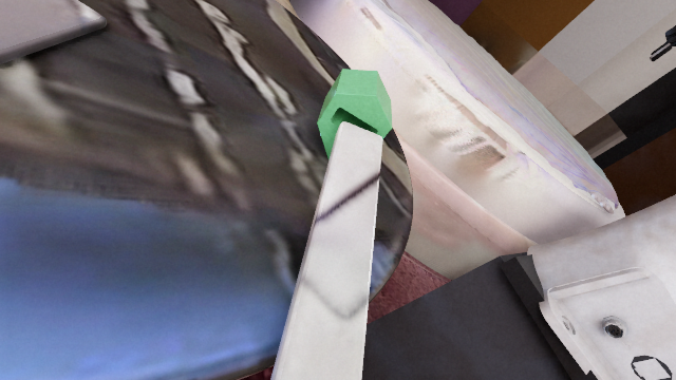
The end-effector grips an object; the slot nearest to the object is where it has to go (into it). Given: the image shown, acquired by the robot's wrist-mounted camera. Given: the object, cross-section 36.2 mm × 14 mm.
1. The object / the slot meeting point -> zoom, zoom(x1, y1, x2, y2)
zoom(240, 110, 430, 300)
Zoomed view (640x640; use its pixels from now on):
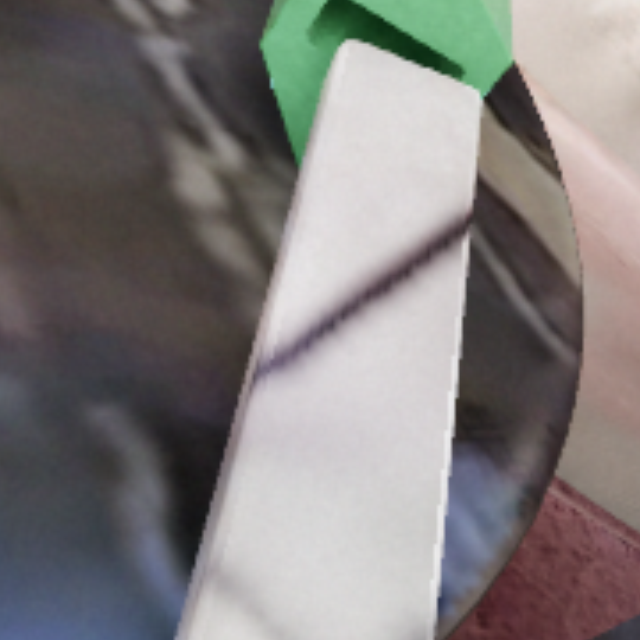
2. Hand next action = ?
Swing the object's back end 2 degrees right and 6 degrees closer to the camera, pivoting on its leading end. Twist it 10 degrees clockwise, as seen from its back end. Shift the object 5.4 mm left and 4.0 mm closer to the camera. Then slide it straight in.
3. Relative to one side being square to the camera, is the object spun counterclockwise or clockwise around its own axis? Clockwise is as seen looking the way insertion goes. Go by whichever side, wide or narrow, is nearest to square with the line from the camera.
clockwise
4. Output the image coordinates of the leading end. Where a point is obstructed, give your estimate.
[404, 81]
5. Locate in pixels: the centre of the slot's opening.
[385, 54]
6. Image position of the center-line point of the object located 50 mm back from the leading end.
[378, 228]
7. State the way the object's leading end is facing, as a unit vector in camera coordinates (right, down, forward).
[0.16, -0.73, 0.67]
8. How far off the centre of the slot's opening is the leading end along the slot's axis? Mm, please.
4.5 mm
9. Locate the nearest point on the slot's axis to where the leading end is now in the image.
[383, 63]
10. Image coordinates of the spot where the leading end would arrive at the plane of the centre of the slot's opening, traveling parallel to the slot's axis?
[405, 72]
